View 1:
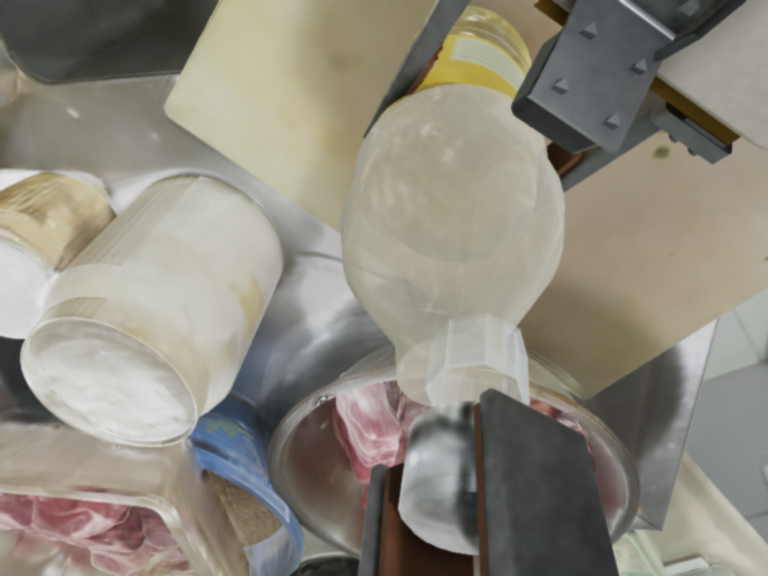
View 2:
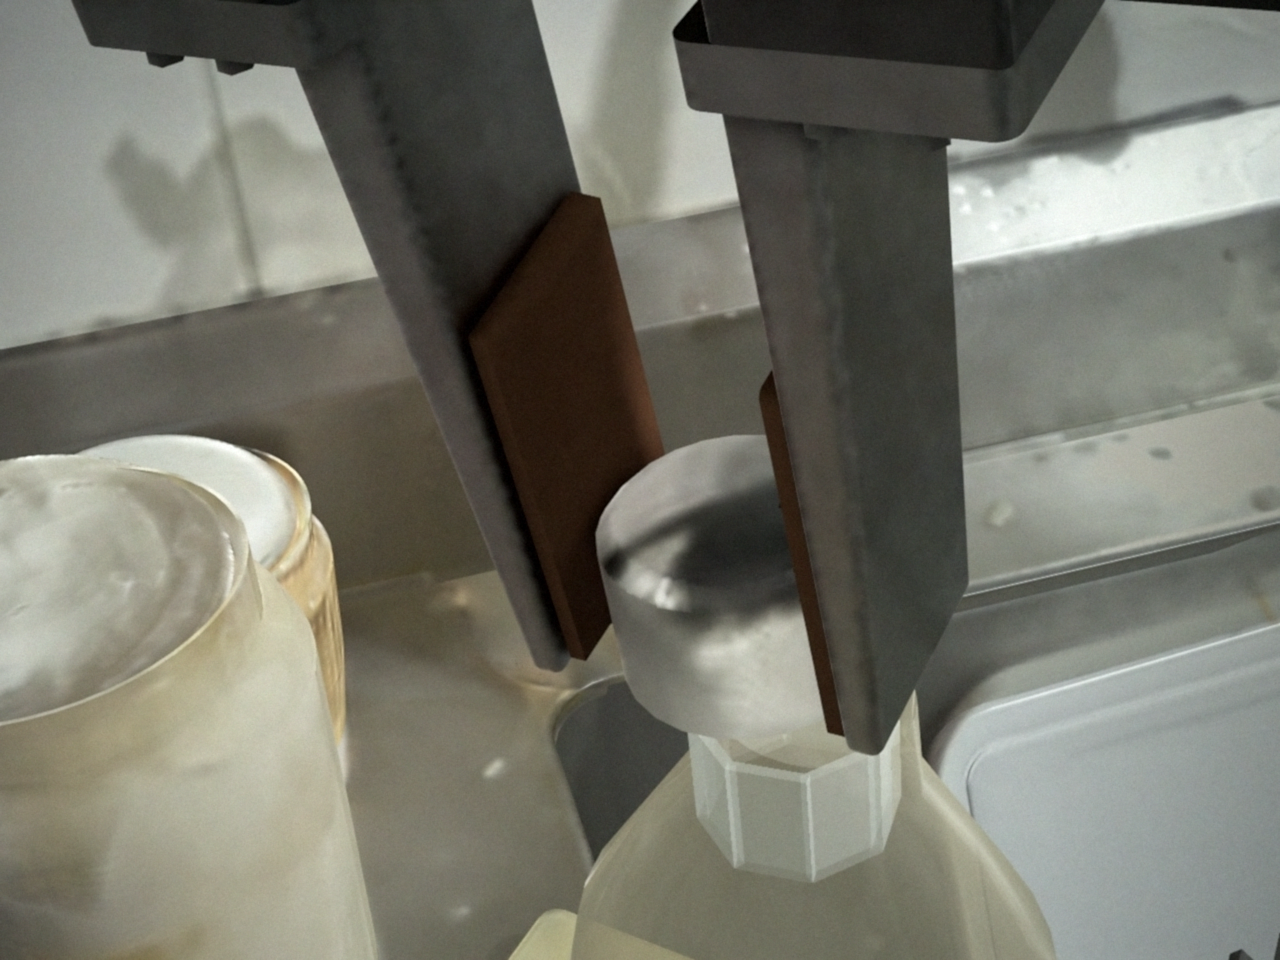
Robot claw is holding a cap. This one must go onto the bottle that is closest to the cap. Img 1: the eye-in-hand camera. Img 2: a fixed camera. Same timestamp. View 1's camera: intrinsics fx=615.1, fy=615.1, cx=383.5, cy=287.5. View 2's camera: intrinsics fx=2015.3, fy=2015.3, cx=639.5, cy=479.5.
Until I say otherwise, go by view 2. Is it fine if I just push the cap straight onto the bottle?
No. Swing the cap's tail end 4 degrees right, pivoting on its leading end. Shift the cap 4 mm right. Then guide it straight on.
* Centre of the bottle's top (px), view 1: [477, 396]
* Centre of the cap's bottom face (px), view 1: [473, 442]
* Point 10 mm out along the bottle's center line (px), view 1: [476, 430]
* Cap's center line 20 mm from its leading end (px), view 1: [469, 525]
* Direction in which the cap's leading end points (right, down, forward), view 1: [0.14, -0.66, 0.73]
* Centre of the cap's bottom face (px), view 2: [753, 645]
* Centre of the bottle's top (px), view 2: [793, 707]
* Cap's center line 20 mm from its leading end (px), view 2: [729, 507]
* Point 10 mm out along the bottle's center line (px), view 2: [789, 642]
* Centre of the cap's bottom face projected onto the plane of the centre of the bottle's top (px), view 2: [757, 711]
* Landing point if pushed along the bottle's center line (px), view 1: [474, 408]
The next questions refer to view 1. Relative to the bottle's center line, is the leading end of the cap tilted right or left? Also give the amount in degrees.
0 degrees
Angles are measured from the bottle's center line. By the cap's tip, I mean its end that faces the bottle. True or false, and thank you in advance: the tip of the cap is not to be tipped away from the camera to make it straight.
False
